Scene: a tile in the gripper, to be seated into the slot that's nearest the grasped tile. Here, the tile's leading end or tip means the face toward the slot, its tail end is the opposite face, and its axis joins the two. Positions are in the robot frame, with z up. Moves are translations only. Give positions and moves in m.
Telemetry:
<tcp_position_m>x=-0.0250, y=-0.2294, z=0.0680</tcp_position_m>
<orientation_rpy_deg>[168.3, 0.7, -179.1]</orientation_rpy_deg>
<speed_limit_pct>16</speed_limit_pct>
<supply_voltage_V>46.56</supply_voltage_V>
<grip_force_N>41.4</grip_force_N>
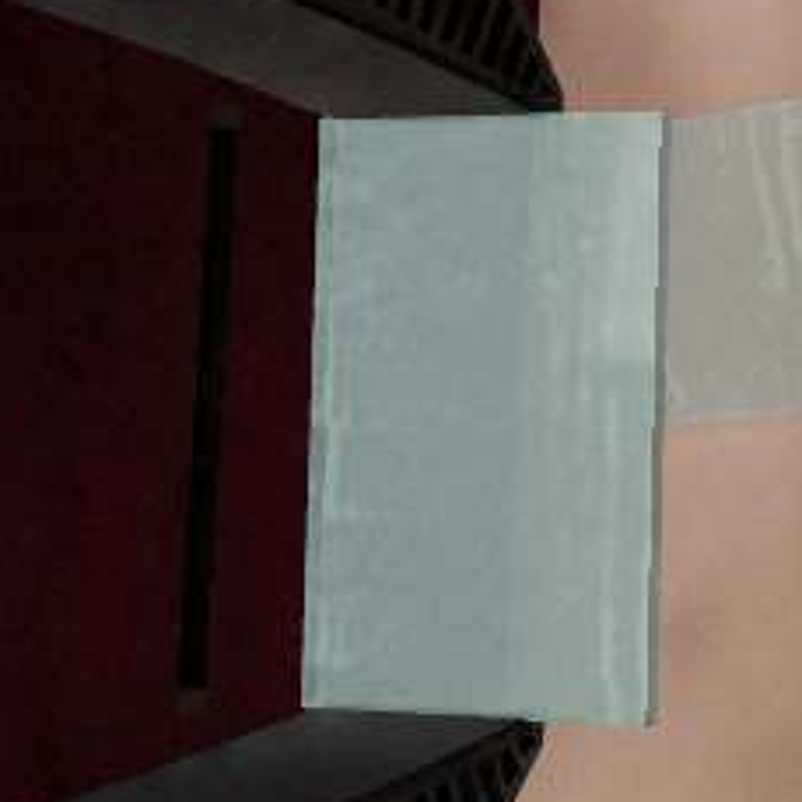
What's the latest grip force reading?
41.4 N

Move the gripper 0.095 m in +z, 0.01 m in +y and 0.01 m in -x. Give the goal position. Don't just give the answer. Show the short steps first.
Now at x=-0.0250, y=-0.2294, z=0.0680
Move by x=-0.0100, y=0.0100, z=0.0950
x: -0.0250 - 0.0100 = -0.0350
y: -0.2294 + 0.0100 = -0.2194
z: 0.0680 + 0.0950 = 0.1630
Answer: x=-0.0350, y=-0.2194, z=0.1630
